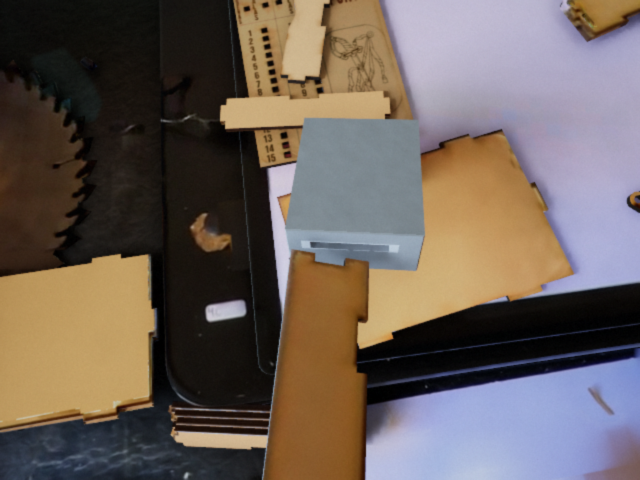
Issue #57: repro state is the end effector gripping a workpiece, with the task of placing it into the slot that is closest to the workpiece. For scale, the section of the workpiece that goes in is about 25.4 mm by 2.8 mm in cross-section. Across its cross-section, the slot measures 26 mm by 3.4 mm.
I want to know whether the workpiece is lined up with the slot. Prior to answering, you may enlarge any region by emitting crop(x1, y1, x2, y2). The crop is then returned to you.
crop(140, 100, 520, 480)
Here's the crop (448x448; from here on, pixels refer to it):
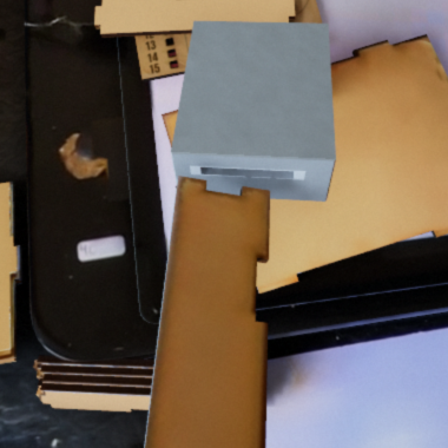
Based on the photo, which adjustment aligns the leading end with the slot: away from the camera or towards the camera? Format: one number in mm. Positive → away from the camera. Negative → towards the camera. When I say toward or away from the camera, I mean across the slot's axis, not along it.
0.7
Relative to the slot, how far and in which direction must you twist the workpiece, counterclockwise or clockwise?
Twist it 14° counterclockwise.
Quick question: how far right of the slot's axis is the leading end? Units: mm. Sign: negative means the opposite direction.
-6.1
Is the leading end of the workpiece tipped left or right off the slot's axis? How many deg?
1 deg left
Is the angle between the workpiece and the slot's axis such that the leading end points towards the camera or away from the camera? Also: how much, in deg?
5 deg towards
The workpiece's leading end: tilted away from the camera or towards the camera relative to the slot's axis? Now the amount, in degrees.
5 deg towards
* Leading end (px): x=223, y=185
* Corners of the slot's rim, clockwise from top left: x=200, y=167, x=294, y=171, x=293, y=178, x=201, y=174
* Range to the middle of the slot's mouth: 14.8 cm
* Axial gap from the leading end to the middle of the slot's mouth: 5.4 mm
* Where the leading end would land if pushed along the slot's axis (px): x=225, y=169
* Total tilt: 5 deg
